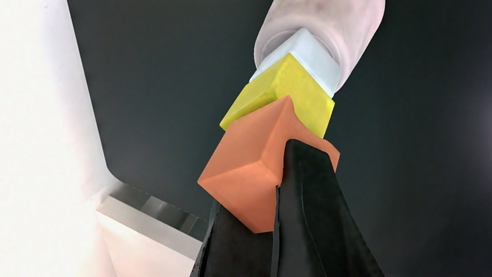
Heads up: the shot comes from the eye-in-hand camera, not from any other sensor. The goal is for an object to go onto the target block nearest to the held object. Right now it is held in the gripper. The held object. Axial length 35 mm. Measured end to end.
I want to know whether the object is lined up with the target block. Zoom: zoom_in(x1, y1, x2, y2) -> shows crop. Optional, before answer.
zoom_in(190, 10, 430, 250)
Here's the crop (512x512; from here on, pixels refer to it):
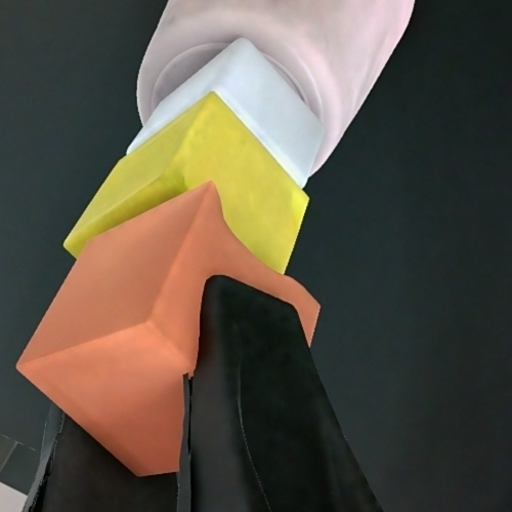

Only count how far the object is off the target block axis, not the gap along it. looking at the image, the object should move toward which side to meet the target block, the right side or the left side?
the left side

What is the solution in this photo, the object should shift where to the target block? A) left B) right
A

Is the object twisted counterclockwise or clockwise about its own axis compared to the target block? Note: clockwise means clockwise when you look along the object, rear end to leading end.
clockwise

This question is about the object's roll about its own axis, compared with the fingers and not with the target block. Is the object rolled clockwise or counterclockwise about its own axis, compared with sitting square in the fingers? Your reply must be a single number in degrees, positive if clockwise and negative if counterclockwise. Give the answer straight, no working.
+5

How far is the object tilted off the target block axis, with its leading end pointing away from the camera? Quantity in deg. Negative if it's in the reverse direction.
-2

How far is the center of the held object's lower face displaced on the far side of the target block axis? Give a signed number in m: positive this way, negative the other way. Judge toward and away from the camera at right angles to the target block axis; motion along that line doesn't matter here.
-0.0069

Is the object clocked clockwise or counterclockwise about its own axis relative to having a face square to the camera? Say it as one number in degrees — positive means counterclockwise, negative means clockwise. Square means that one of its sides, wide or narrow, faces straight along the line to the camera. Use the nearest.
-35

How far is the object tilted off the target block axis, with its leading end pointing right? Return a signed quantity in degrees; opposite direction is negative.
-1

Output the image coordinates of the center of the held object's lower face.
(200, 270)

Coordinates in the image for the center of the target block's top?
(164, 271)

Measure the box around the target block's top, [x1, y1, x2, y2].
[59, 176, 279, 347]

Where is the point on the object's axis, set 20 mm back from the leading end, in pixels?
(169, 344)

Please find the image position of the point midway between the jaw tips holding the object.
(172, 327)

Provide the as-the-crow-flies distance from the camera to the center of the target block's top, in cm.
15.6 cm

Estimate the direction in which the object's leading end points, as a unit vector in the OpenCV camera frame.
[0.36, -0.69, 0.63]

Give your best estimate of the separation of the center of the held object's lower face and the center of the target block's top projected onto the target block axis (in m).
0.0018

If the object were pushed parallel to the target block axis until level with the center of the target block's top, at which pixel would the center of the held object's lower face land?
(203, 264)

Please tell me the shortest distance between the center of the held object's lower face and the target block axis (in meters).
0.0097
